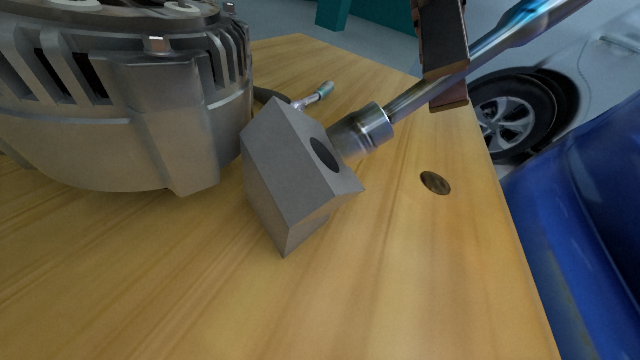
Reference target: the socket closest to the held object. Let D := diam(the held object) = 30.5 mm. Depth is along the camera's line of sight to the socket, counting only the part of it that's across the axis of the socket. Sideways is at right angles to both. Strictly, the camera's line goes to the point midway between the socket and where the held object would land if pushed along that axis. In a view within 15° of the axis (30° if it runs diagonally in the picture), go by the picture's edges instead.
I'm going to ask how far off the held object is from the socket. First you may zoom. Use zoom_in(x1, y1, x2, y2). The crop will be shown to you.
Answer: zoom_in(260, 0, 520, 260)
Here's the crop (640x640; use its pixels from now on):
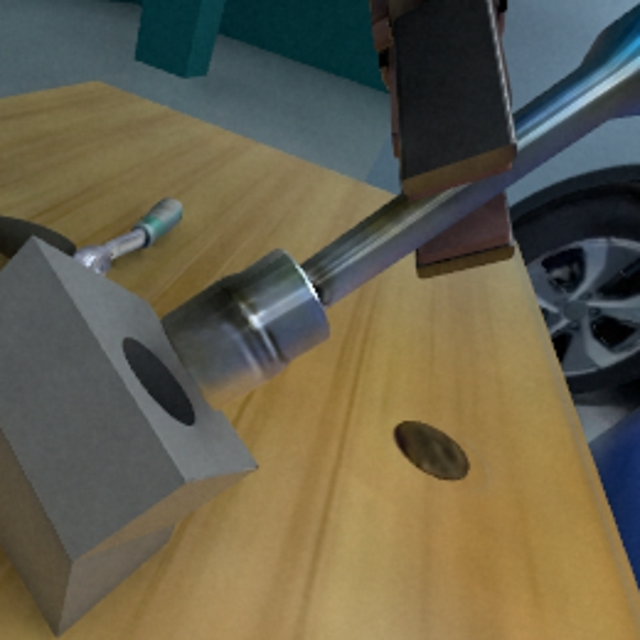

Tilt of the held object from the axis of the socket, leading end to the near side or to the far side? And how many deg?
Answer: Near side, 7°

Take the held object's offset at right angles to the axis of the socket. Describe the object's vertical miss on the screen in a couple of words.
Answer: Too far down

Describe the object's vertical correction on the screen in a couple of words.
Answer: Move it up

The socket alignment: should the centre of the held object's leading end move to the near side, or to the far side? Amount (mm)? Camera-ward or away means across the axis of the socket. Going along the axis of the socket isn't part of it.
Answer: Can't tell exactly from this view: somewhere between 6.0 mm to the near side and 5.0 mm to the far side. A closer look or another angle would help.
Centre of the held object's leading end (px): [189, 365]
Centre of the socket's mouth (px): [160, 381]
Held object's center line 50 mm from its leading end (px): [354, 261]
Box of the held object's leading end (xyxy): [159, 318, 217, 411]
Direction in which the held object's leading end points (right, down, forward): [-0.83, 0.49, 0.25]
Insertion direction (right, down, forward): [-0.74, 0.57, 0.37]
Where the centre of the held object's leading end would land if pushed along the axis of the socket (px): [165, 384]
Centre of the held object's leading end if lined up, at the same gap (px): [184, 361]
